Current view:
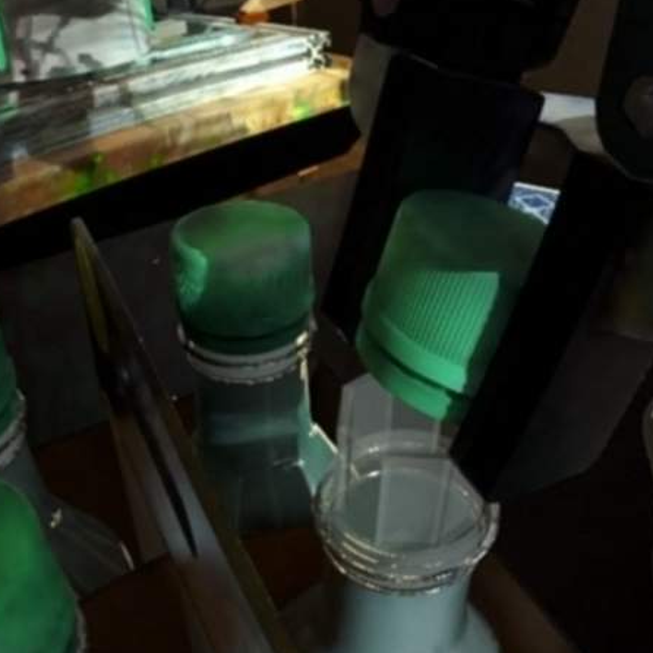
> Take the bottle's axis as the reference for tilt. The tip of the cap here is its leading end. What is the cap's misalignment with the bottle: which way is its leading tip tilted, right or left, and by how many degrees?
Left, 15 degrees
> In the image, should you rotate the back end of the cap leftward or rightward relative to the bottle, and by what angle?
Leftward, 15°
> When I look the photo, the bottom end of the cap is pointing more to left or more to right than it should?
left
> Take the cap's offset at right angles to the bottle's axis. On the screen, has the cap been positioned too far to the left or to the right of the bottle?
It has been positioned too far to the right.
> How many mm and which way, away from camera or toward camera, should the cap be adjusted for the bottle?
5 mm toward the camera.
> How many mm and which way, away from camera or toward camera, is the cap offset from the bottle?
5 mm away from the camera.
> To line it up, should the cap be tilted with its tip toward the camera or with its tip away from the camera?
Tilt it 6° with its tip away from the camera.
